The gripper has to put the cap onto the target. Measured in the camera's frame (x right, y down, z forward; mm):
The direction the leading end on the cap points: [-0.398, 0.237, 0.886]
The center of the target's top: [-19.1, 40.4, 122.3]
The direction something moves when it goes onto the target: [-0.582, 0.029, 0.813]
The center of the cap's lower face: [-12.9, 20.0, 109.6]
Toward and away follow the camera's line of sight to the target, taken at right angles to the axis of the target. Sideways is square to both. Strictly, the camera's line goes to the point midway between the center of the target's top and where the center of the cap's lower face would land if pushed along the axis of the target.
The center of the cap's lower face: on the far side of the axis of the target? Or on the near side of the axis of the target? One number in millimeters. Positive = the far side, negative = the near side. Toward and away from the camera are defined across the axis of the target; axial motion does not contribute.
-11

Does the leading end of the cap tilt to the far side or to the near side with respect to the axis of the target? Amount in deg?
far side, 15°

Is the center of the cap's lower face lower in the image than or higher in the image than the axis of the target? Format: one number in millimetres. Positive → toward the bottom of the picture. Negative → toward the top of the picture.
-17

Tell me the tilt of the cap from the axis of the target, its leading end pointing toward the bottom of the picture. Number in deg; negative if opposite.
+6
